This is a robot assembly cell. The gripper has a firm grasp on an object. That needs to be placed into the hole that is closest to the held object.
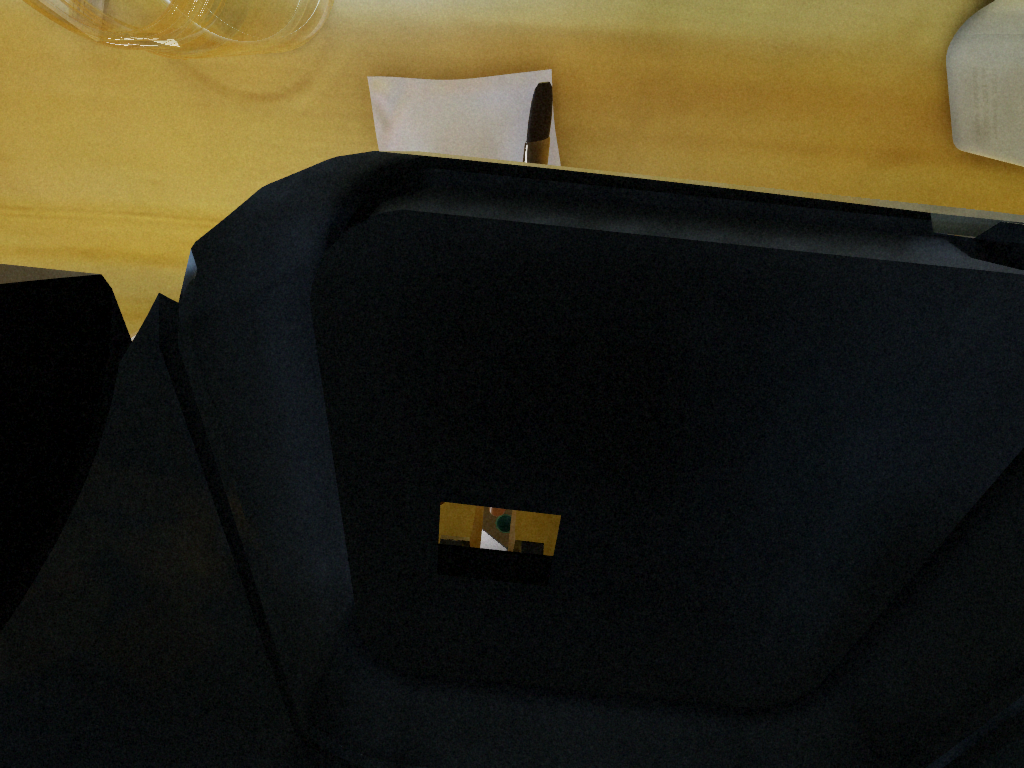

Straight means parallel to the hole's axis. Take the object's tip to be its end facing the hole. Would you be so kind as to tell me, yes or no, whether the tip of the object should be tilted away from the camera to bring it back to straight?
No

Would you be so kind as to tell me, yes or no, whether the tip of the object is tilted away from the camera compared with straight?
Yes

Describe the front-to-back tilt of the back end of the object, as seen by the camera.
Leaning toward the camera

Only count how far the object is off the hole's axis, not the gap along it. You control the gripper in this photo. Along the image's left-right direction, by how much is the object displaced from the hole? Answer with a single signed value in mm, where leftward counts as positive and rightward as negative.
+5 mm

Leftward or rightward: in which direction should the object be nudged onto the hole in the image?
Rightward

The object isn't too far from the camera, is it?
No, it isn't.
